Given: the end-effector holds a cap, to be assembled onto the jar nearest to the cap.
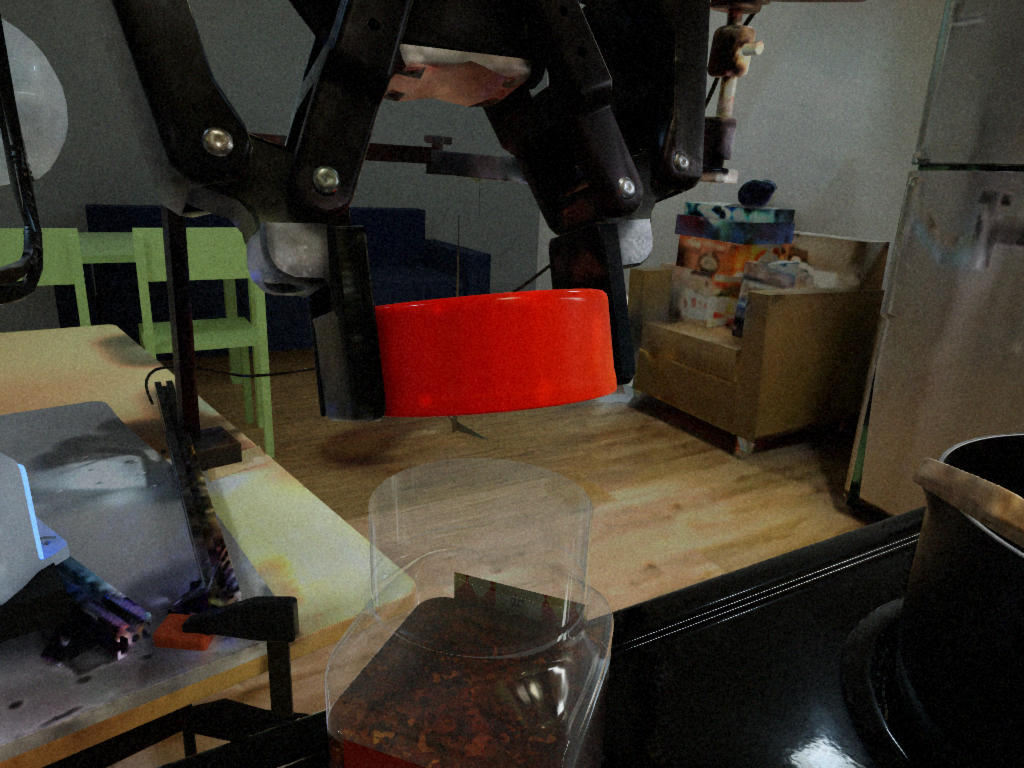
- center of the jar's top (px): (482, 500)
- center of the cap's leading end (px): (492, 401)
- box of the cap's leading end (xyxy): [363, 385, 617, 422]
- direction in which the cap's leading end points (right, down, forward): [0.09, 0.99, 0.09]
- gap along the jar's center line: 22.0 mm
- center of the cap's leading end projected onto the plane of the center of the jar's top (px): (488, 491)
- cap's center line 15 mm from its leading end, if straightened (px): (494, 335)
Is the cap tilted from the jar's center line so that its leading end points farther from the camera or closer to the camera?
closer
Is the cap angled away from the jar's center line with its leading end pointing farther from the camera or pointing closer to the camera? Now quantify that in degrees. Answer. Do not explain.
12° closer
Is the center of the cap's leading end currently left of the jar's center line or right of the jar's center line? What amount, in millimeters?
1.2 mm right
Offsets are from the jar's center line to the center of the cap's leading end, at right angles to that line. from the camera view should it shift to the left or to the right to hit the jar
to the left
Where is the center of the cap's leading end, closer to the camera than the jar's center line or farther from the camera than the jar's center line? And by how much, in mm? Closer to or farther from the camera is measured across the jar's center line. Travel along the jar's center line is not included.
4.7 mm farther
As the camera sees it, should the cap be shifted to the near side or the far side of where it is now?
the near side
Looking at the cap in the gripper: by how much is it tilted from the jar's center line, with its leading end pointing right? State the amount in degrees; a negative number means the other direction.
+7
